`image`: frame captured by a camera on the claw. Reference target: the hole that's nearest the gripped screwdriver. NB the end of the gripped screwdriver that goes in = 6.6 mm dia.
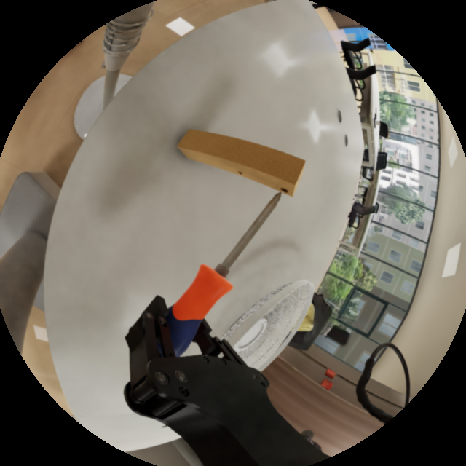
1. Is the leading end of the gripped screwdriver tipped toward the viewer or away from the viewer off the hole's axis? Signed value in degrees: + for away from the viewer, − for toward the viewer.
+11

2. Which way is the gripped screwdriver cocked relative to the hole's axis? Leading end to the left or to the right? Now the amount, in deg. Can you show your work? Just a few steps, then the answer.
Leading end at (280, 192)
50 mm back along its center line: (245, 239)
If it were straight, that would be at (253, 246)
The difference has a component of 9.8 px to the left
At about 1.3 px/mm, that's 9.8 / 1.3 = 7.5 mm
Its tail end leans asin(7.5 / 50) = 9° that way, so its leading end points to the right
=> right, 9°

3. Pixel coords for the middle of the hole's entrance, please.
(284, 190)

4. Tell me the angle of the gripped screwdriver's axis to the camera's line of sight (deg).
59°

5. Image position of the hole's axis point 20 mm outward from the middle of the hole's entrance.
(274, 210)

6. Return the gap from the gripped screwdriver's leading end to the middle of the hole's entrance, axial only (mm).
4.1 mm

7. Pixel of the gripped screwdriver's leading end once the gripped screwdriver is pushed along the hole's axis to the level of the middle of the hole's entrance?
(282, 188)

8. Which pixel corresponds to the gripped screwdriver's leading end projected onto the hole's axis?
(282, 194)
